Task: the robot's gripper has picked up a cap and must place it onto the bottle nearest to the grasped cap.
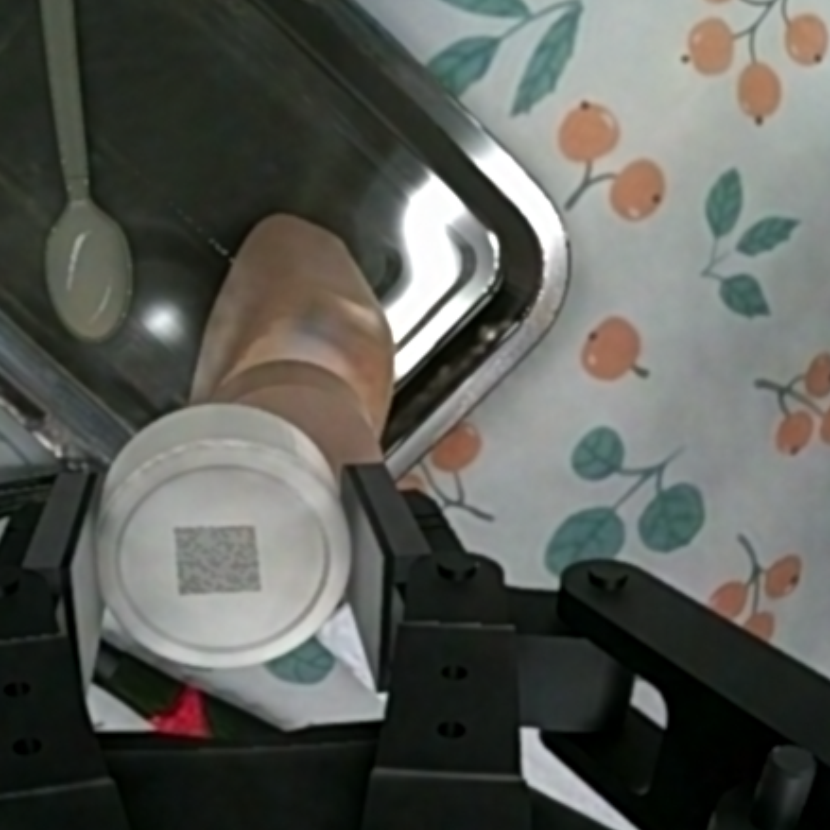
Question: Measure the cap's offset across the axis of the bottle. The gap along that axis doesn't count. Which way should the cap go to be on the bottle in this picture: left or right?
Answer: right
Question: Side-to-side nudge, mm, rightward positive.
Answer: 12.5 mm
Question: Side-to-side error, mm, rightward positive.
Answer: -12.5 mm
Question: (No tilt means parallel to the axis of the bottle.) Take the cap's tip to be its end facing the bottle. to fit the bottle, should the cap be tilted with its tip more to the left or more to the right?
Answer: right
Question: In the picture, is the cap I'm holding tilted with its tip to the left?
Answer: Yes
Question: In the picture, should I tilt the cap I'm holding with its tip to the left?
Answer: No
